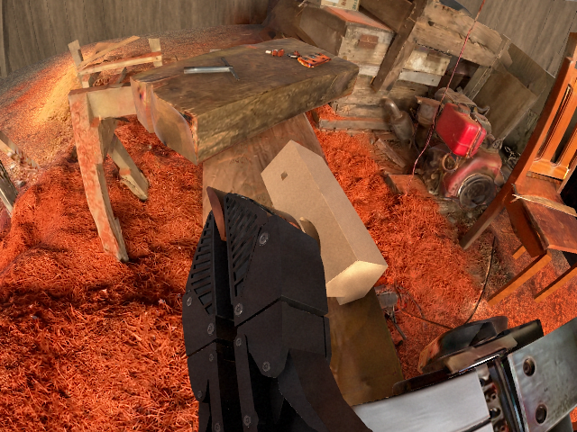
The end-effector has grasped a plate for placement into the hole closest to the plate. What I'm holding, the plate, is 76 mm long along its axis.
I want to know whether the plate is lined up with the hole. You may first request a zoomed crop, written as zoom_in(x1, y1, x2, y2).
zoom_in(180, 130, 380, 330)
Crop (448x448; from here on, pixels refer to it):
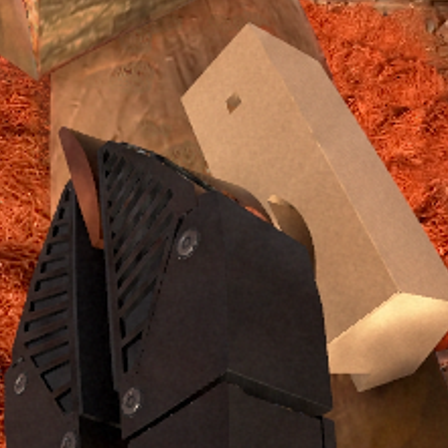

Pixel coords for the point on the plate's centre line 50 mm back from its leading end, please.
(155, 196)

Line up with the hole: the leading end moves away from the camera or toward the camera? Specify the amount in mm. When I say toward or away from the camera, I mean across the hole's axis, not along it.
away, 6.2 mm

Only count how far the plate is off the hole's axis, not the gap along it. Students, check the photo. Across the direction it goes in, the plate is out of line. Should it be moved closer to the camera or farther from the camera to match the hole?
Farther

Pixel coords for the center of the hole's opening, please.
(296, 232)

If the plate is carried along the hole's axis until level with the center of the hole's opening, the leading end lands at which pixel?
(308, 237)

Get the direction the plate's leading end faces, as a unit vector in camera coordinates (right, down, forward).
[0.59, 0.19, 0.78]

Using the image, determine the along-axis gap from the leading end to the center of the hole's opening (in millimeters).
21.8 mm

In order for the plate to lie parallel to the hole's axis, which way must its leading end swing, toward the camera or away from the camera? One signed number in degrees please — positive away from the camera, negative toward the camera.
-9

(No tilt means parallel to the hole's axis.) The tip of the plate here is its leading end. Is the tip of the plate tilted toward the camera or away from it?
away

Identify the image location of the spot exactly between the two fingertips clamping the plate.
(130, 191)

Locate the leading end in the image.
(265, 226)

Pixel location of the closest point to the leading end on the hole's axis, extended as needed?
(252, 220)
